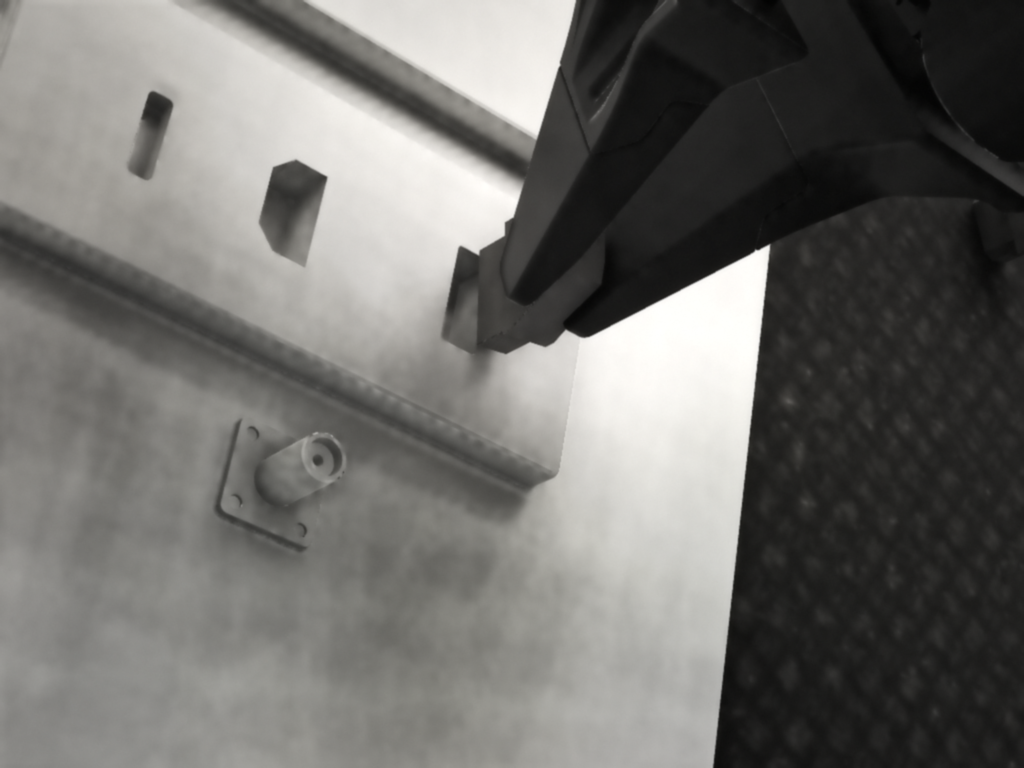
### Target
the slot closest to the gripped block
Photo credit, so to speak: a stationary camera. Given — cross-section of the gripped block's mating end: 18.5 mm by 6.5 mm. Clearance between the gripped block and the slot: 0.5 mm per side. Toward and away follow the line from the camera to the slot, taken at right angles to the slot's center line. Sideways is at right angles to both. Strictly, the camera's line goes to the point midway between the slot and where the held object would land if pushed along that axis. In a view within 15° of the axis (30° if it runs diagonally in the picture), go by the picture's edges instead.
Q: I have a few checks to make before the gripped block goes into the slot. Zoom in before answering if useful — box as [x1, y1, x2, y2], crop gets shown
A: [380, 230, 570, 420]
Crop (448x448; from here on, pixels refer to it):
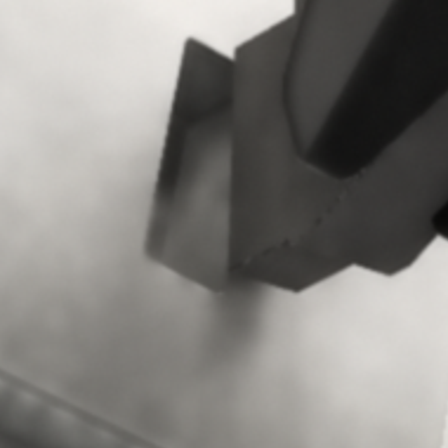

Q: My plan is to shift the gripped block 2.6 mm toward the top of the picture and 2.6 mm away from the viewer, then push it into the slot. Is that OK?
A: Not yet. That move goes the wrong way. Roll the gripped block 10.4° clockwise, as seen from its back end. Move the gripped block 2.6 mm toward the top of the picture and 2.6 mm toward the viewer. Then push it straight in.

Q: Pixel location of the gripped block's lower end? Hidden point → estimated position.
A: (266, 169)

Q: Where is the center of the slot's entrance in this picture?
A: (205, 164)

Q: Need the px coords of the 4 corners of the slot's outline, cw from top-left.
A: (187, 35), (265, 78), (224, 296), (143, 254)

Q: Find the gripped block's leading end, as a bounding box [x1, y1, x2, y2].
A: [227, 47, 303, 293]

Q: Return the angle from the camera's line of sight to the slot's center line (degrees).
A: 42.4

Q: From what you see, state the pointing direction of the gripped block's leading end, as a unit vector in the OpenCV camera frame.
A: [-0.60, 0.29, 0.74]

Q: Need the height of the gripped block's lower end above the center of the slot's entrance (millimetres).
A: 2.8

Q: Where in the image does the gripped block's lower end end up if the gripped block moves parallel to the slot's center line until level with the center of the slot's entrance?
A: (244, 181)
